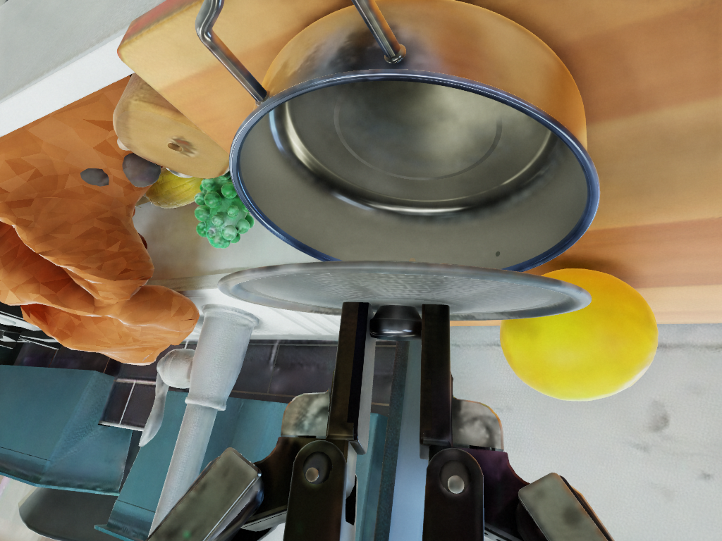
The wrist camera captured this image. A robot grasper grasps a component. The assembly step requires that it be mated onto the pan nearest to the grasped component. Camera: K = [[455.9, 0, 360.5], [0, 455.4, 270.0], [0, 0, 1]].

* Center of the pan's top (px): (403, 214)
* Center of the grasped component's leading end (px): (398, 294)
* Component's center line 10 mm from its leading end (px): (396, 329)
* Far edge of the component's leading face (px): (391, 312)
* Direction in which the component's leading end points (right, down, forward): [0.05, -0.98, 0.19]
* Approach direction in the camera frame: [0.16, -0.90, 0.40]
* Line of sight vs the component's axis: 82°
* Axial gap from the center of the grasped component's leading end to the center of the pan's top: 20.5 mm
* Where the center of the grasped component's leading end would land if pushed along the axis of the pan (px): (406, 232)
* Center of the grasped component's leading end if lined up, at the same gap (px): (393, 279)
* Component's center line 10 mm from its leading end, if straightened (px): (393, 327)

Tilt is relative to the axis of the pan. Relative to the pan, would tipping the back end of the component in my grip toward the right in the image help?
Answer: No

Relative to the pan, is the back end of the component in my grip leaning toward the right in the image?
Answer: Yes

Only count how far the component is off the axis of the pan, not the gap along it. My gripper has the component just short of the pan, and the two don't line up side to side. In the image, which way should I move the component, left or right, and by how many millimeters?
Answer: Left, 1.7 mm

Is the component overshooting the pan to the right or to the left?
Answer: right

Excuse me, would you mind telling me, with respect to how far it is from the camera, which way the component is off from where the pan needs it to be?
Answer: Too far from the camera

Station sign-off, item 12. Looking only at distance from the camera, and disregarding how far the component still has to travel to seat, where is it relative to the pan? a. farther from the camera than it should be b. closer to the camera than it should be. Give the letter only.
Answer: a

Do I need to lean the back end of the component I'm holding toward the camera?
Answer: Yes.

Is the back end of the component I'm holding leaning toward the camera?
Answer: No.
